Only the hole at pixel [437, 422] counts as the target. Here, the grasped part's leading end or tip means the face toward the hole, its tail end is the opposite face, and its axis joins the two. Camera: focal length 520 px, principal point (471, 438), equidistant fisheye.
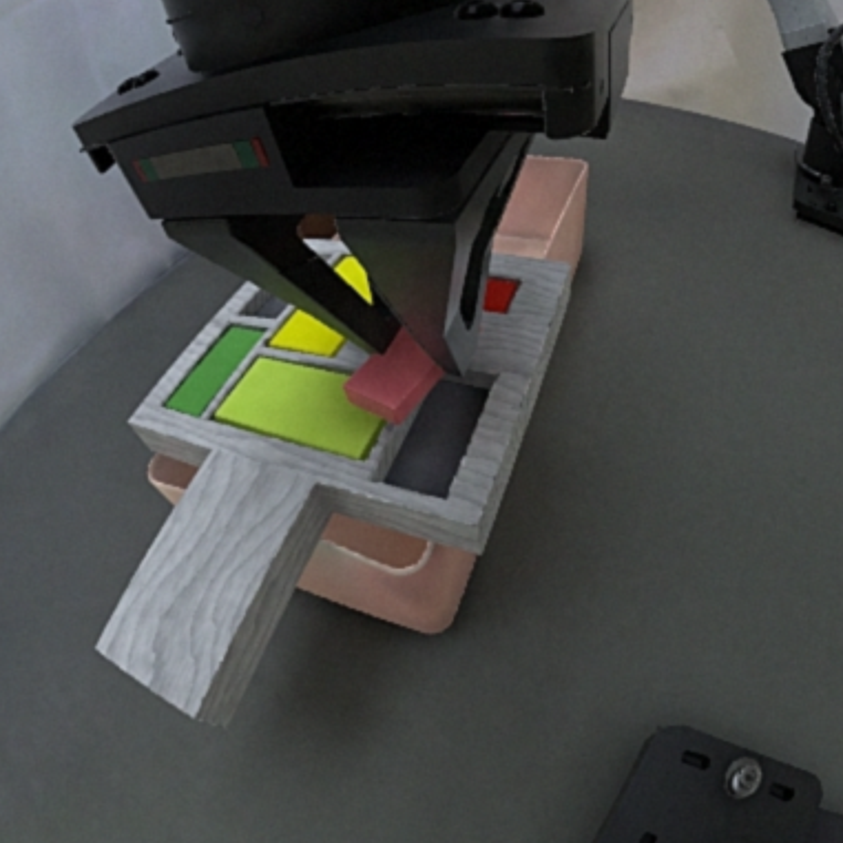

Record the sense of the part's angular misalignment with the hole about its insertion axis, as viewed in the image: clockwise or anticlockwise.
clockwise

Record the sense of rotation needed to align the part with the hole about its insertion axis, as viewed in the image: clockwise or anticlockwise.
anticlockwise

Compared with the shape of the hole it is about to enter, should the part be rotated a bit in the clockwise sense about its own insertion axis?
No

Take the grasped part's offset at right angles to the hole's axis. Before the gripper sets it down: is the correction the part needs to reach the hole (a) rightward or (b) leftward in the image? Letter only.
a

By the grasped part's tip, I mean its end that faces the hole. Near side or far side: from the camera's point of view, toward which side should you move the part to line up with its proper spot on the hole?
Near side

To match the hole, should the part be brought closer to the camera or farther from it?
Closer
